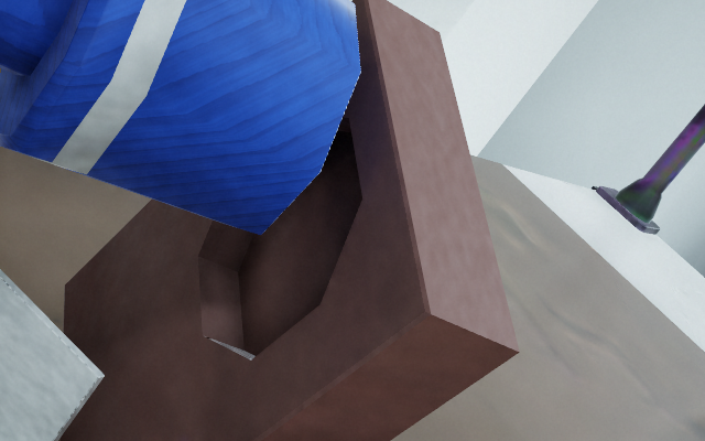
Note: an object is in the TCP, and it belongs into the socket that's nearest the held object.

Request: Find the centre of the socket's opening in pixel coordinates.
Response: (273, 229)

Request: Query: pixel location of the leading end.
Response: (288, 117)

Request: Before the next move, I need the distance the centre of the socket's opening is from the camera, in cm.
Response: 31.2 cm

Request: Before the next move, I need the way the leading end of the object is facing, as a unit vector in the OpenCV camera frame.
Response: [0.81, 0.36, 0.45]

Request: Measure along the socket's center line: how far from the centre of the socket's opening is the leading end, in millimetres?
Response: 10.4 mm

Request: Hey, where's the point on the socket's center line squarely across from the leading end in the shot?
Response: (240, 215)

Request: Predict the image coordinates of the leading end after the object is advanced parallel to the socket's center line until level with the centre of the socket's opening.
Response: (321, 134)

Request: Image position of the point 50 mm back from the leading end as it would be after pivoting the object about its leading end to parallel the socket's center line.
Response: (111, 28)

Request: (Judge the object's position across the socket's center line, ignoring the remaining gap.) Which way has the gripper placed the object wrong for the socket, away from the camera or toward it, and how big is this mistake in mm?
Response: Toward the camera, 1.1 mm.

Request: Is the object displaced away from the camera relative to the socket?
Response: No

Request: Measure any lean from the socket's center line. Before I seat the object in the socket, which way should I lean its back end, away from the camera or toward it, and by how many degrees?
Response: Toward the camera, by 7 degrees.

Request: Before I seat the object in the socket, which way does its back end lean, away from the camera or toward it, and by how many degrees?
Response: Away from the camera, by 7 degrees.
